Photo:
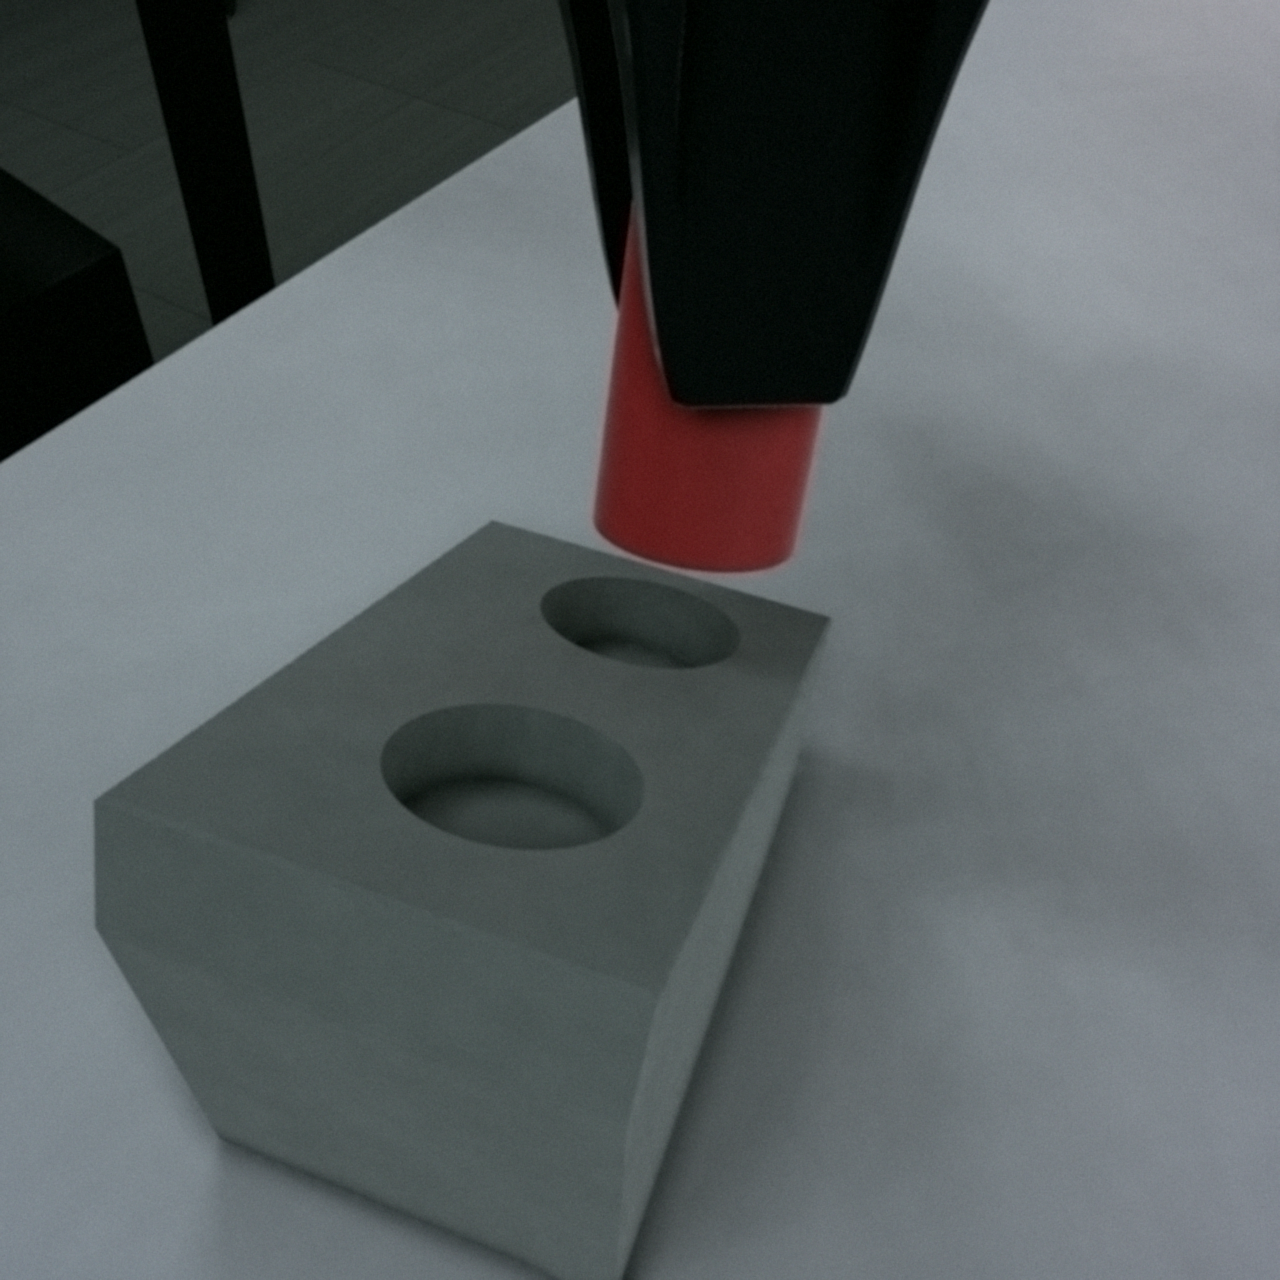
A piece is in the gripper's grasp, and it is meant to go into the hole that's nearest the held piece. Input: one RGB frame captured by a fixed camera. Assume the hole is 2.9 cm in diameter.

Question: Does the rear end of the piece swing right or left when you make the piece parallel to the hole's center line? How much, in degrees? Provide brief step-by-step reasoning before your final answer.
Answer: Leading end at (693,535)
10 mm back along its center line: (704,464)
If it were straight, that would be at (708,465)
The difference has a component of 3.4 px left
At about 7.54 px/mm, that's 3.4 / 7.54 = 0.5 mm
Its rear end leans asin(0.5 / 10) = 3° that way, so its leading end points right
Final answer: Right, 3°
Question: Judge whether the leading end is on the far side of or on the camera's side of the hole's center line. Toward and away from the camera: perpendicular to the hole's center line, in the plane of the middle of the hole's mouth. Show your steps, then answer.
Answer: Leading end at (693,535), hole at (641,619)
Gap along the axis ≈ 14.7 mm
Pushed straight in, it lands at (673,631)
Its miss has a component of 4.8 px towards the camera
Scale that way ≈ 2.93 px/mm
Offset = 4.8 / 2.93 = 1.6 mm
Final answer: Camera's side
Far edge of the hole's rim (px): (650,581)
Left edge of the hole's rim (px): (541,599)
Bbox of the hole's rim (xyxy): [540, 577, 741, 668]
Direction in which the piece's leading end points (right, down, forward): [-0.13, 0.90, 0.42]
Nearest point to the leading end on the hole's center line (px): (660,524)
